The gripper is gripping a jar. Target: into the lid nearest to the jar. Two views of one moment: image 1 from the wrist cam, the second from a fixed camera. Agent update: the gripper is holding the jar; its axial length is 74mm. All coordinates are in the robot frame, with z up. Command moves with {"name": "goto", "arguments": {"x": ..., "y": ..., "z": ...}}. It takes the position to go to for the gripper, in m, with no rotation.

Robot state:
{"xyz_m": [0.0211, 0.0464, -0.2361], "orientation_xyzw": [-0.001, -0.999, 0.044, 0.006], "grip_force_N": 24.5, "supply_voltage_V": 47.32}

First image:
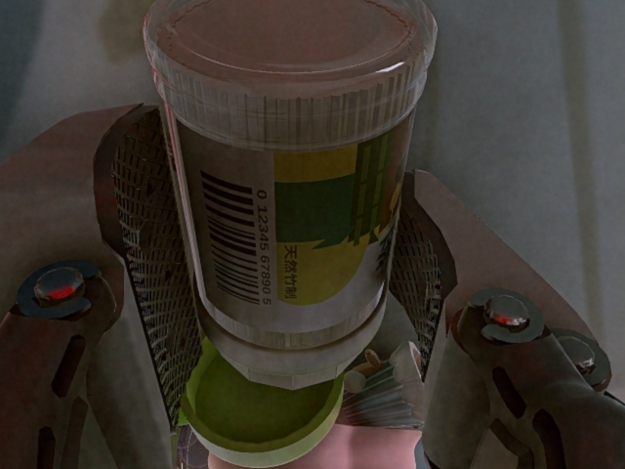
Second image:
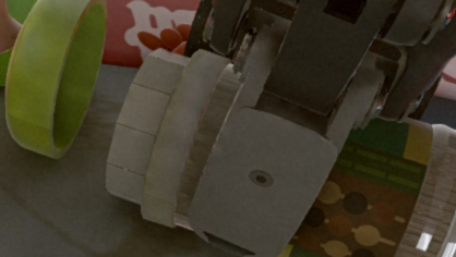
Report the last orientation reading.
[-0.001, -0.999, 0.044, 0.006]

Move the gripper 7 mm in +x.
{"name": "goto", "arguments": {"x": 0.0281, "y": 0.0464, "z": -0.2361}}
